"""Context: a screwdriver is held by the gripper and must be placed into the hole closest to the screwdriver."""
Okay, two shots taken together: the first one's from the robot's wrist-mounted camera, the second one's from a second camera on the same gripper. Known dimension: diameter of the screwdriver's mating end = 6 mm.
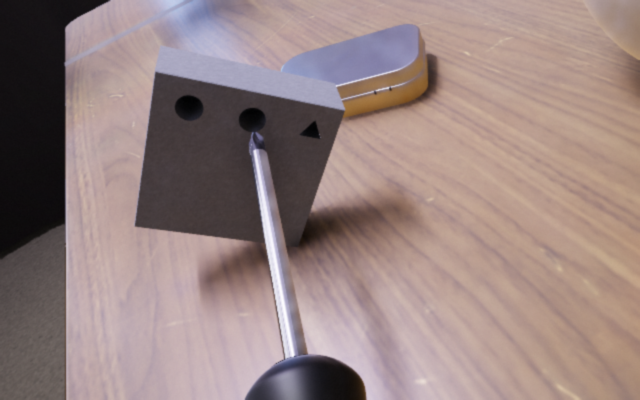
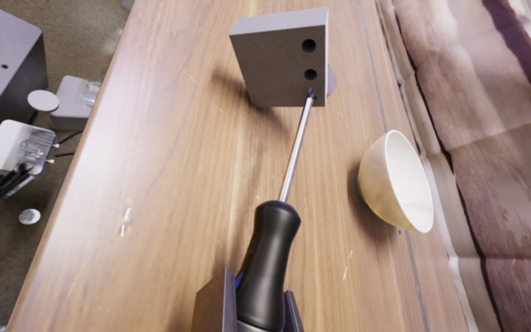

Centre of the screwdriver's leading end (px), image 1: (254, 133)
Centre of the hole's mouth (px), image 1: (252, 120)
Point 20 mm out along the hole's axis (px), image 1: (255, 145)
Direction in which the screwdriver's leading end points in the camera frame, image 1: [-0.19, -0.66, 0.73]
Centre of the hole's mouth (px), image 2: (310, 74)
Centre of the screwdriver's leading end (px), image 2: (312, 87)
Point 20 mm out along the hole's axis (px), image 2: (307, 90)
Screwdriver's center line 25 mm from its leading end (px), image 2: (306, 111)
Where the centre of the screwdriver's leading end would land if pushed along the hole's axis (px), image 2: (315, 73)
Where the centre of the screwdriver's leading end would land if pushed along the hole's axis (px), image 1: (252, 110)
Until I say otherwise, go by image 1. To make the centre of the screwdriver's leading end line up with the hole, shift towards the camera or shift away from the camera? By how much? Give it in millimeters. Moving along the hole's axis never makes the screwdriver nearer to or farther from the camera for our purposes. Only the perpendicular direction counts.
4.1 mm away
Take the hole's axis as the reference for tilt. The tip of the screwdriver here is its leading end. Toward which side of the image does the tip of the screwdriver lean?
Left
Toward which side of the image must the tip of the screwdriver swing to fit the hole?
Right
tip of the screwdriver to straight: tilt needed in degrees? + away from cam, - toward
+6°
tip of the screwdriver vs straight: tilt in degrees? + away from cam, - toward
-6°
